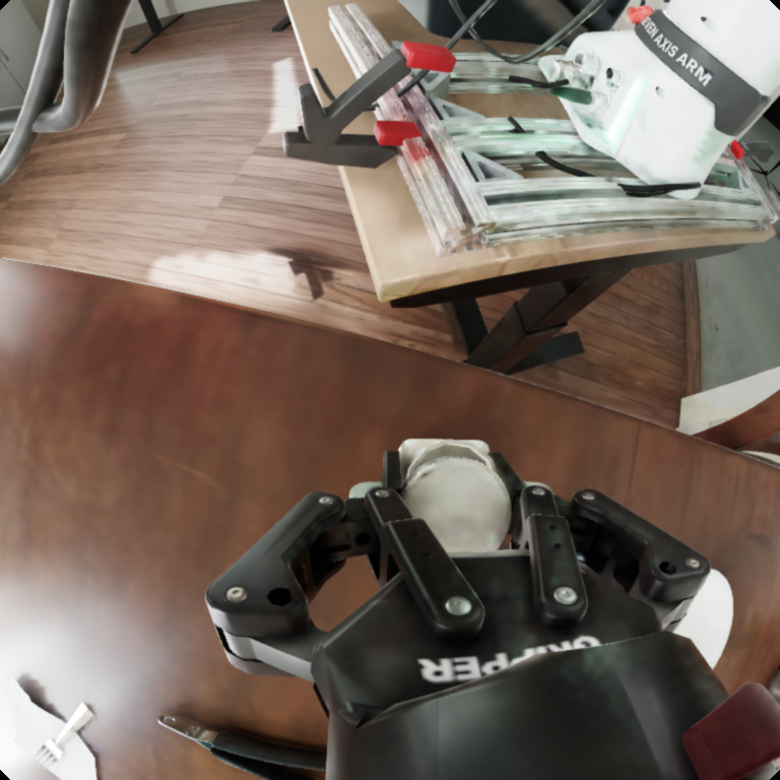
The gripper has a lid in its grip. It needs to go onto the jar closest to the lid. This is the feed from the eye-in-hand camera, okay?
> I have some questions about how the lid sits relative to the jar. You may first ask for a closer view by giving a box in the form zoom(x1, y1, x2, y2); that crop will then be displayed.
zoom(330, 350, 590, 610)
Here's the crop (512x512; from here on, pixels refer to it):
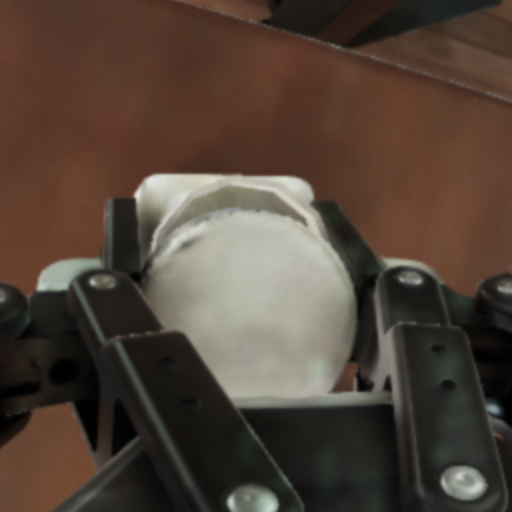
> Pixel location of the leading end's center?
(241, 318)
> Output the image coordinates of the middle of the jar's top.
(244, 270)
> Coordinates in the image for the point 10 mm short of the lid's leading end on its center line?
(250, 325)
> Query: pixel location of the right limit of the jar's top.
(335, 266)
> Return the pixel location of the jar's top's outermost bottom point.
(244, 363)
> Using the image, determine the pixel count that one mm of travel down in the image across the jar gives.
4.9
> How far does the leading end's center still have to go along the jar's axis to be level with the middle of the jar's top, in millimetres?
Hard to tell when looking along the axis: about 0 to 6 mm. A look from the side would settle it.
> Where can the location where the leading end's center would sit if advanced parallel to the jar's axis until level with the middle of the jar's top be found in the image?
(239, 317)
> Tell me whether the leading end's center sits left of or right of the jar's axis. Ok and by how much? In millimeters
1 mm left
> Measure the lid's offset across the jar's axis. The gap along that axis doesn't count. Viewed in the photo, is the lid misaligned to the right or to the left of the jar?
Left
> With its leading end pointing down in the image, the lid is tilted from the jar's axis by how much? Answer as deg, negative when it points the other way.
-1
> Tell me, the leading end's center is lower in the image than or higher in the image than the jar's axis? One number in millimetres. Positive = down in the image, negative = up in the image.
10
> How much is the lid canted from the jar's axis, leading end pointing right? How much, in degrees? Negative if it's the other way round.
1
